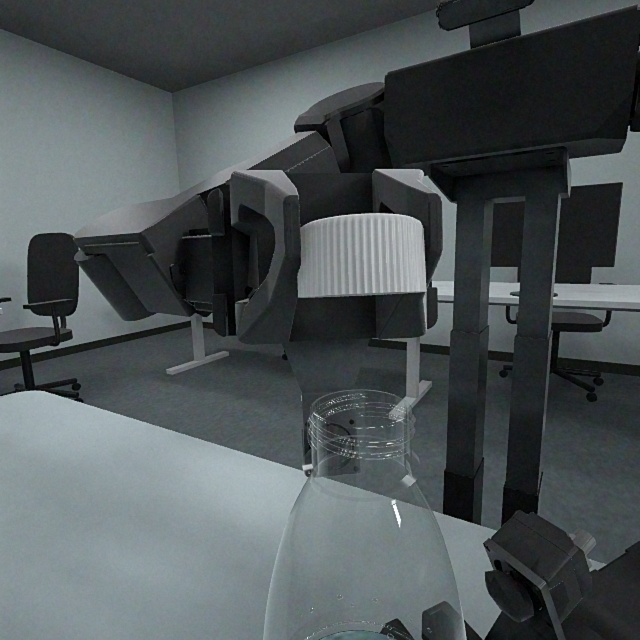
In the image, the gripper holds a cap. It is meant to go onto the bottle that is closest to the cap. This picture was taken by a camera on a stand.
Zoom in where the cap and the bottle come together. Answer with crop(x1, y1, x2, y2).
crop(200, 160, 540, 500)
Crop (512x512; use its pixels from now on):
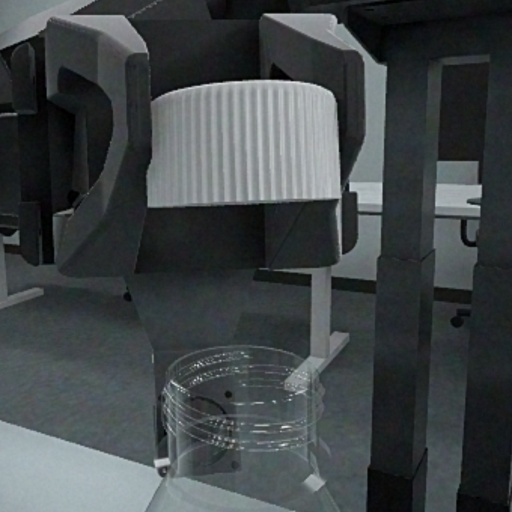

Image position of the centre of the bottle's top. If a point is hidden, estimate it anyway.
[241, 370]

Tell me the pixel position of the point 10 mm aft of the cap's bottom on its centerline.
[240, 142]

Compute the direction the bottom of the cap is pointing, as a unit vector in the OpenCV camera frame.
[0.04, 1.00, 0.04]

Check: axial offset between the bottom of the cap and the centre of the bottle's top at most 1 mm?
No

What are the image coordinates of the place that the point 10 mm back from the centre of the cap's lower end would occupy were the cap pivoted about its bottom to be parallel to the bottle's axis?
[242, 141]

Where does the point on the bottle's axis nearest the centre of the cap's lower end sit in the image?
[240, 201]

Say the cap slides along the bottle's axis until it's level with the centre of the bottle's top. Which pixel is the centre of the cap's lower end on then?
[244, 376]

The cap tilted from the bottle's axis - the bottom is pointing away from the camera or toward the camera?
Toward

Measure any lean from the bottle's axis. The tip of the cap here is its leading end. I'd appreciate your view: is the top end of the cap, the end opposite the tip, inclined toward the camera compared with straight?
No

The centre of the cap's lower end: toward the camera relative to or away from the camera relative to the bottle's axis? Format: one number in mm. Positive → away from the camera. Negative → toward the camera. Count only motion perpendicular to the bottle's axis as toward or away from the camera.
-3

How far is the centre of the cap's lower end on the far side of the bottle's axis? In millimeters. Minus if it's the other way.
-3

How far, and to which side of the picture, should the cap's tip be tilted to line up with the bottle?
1.8° to the left

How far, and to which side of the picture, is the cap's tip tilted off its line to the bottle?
1.8° to the right

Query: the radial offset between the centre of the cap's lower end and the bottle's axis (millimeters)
3
